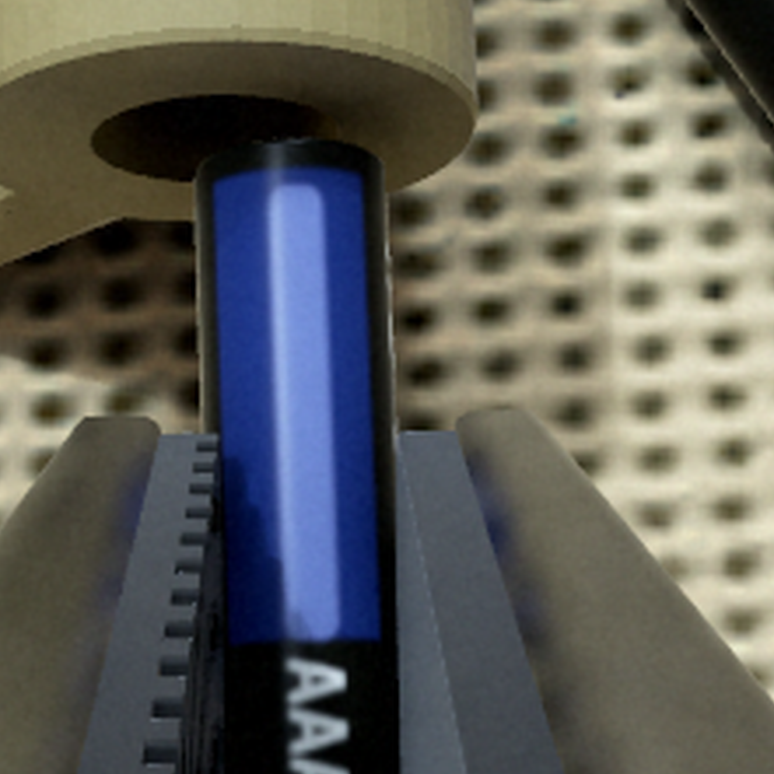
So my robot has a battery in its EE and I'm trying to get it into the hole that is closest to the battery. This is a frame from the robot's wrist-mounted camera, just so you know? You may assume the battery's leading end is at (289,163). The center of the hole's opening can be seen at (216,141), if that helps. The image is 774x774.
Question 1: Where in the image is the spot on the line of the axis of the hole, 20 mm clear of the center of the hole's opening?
(228,492)

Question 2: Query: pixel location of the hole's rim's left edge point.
(89,145)

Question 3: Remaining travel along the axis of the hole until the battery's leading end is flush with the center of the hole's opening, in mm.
2.1 mm

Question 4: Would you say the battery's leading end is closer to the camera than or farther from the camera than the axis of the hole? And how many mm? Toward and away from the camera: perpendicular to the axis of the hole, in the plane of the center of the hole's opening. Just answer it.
Closer, 2.0 mm

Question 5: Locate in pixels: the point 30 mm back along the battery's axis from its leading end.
(309,704)

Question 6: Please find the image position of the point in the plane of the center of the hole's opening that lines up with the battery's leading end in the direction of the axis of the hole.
(287,126)
